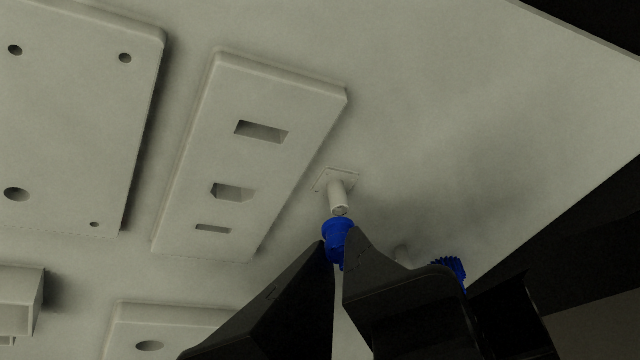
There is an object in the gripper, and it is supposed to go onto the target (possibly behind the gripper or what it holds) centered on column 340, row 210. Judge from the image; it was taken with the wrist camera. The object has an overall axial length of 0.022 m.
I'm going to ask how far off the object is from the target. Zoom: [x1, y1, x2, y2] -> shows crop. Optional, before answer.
[280, 190, 390, 300]
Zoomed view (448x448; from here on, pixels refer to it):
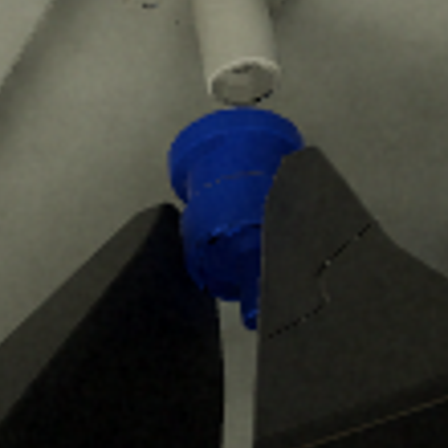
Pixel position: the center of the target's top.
(245, 84)
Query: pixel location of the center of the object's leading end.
(235, 151)
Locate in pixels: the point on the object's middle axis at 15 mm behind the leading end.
(252, 264)
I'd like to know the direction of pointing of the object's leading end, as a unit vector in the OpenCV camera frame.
[-0.08, -0.68, 0.73]
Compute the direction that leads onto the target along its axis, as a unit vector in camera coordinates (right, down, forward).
[-0.13, -0.75, 0.65]
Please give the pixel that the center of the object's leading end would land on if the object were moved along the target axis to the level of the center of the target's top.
(223, 90)
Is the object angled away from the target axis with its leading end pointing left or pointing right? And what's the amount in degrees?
right, 1.8 degrees
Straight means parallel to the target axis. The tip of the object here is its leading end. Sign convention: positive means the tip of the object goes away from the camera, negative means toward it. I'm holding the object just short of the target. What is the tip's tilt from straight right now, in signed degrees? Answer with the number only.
6.9
